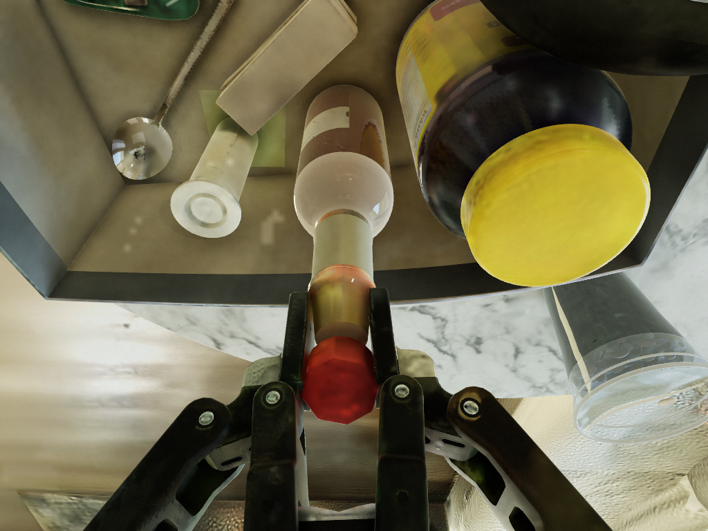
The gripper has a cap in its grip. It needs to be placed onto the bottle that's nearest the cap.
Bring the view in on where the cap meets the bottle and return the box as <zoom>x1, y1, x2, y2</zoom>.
<zoom>300, 290, 440, 430</zoom>
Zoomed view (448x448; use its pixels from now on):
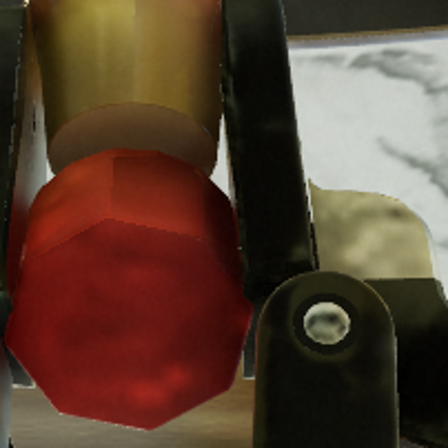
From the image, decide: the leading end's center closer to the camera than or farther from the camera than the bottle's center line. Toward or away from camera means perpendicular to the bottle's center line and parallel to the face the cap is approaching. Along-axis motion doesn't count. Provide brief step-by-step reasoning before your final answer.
Leading end at x=132, y=248, bottle at x=132, y=158
Gap along the axis ≈ 6.6 mm
Pushed straight on, it lands at x=133, y=197
Its miss has a component of 38.9 px farther from the camera
Scale that way ≈ 5.78 px/mm
Offset = 38.9 / 5.78 = 6.7 mm
Answer: farther
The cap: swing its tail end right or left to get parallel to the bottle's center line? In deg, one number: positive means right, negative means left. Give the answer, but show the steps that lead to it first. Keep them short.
Leading end at x=132, y=248
10 mm back along its center line: x=130, y=300
If it were straight, that would be at x=130, y=331
The difference has a component of 1.3 px left
At about 10.02 px/mm, that's 1.3 / 10.02 = 0.1 mm
Its tail end leans asin(0.1 / 10) = 1° that way, so its leading end points right
Answer: 1
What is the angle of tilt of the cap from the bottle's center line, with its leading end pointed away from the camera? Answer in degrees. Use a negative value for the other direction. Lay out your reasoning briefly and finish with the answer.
If it were straight, the cap would be seen about 55° from end-on
It's seen about 31° from end-on
Its tail end leans 55 - 31 = 24° closer to the camera, so its leading end points farther from the camera
Answer: 24
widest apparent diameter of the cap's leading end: 223 px
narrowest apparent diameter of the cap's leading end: 194 px
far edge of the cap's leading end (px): x=129, y=344
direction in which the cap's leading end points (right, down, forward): [-0.01, -0.30, 0.95]
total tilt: 24°
